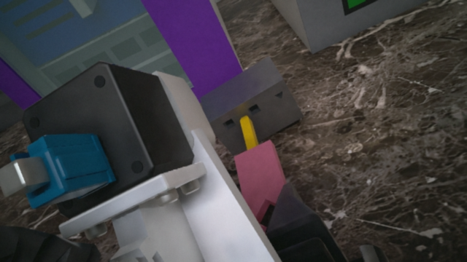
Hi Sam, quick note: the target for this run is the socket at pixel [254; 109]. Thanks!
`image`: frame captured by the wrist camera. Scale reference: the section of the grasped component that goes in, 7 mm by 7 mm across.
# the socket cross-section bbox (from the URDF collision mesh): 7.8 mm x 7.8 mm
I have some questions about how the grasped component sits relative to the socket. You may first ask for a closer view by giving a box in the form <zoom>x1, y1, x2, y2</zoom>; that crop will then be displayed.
<zoom>200, 70, 300, 170</zoom>
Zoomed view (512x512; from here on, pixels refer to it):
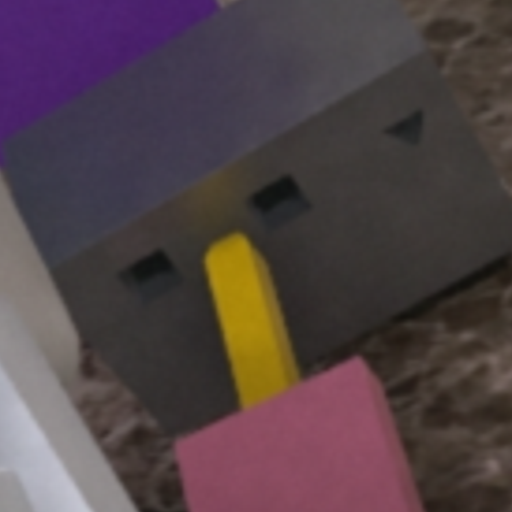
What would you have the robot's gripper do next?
Tilt the grasped component's tail end 4° to the right and 9° toward the viewer, pivoting on its leading end. Shift the grasped component 8.5 mm to the right and 1.2 mm toward the viewer. Then slide it straight in.
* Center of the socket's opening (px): [277, 204]
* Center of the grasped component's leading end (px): [231, 246]
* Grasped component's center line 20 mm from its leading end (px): [259, 350]
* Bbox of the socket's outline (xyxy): [242, 173, 312, 234]
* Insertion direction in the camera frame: [-0.20, -0.62, 0.76]
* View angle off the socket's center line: 38°
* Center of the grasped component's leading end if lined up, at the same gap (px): [284, 218]
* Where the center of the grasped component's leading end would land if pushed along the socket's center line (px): [225, 232]
